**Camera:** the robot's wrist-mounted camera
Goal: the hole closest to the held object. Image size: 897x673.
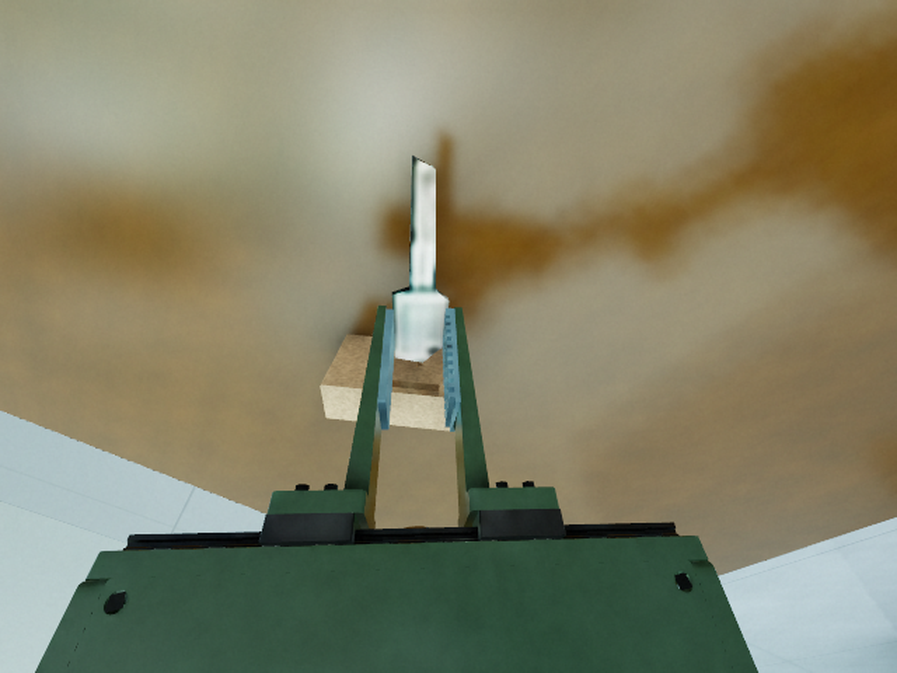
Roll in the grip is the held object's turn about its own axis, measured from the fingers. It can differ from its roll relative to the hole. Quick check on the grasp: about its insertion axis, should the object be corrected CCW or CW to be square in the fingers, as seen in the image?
CW
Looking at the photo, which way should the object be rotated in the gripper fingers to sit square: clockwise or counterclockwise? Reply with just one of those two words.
clockwise
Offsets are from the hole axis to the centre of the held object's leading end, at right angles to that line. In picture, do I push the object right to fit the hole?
No
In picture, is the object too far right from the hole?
Yes
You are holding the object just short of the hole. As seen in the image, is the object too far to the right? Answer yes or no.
Yes
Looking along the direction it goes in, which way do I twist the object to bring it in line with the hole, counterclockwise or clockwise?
Twist it 13° clockwise.
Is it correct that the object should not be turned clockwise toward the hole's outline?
No
